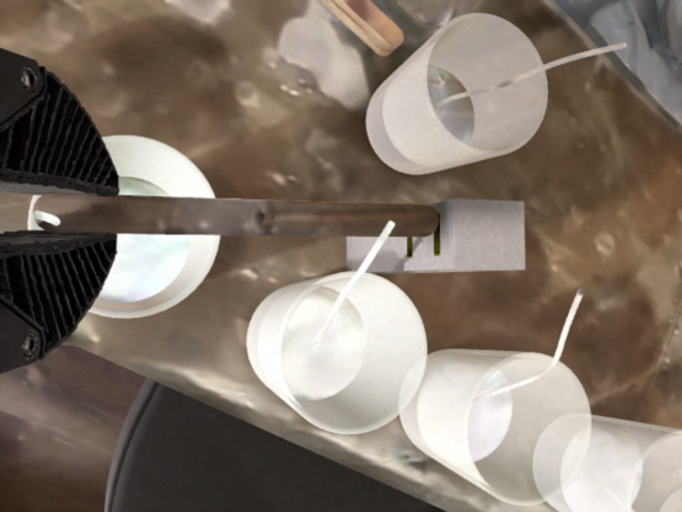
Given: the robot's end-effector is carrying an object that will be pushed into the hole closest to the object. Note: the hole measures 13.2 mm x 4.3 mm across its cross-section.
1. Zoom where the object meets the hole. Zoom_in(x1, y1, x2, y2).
zoom_in(310, 140, 480, 310)
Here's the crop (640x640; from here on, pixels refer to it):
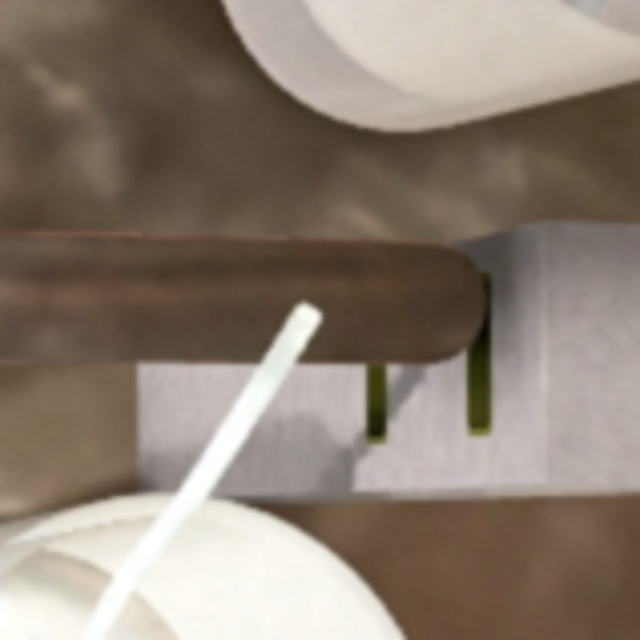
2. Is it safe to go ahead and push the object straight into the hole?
Not yet. Roll the object 7° counterclockwise, as seen from its back end. Shift the object 4.6 mm down in the image and 3.2 mm away from the camera. Then push it straight in.
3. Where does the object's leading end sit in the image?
(482, 304)
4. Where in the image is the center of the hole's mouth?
(478, 354)
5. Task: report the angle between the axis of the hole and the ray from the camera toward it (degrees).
63°
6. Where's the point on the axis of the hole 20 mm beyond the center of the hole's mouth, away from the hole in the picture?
(273, 349)
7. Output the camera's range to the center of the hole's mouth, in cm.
23.0 cm
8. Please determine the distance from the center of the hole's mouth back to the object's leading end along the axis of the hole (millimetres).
1.4 mm
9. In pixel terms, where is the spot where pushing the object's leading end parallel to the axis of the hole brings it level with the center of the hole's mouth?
(497, 304)
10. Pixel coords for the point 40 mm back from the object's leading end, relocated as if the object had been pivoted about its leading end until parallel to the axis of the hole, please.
(52, 291)
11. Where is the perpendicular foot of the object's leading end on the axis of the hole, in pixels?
(464, 354)
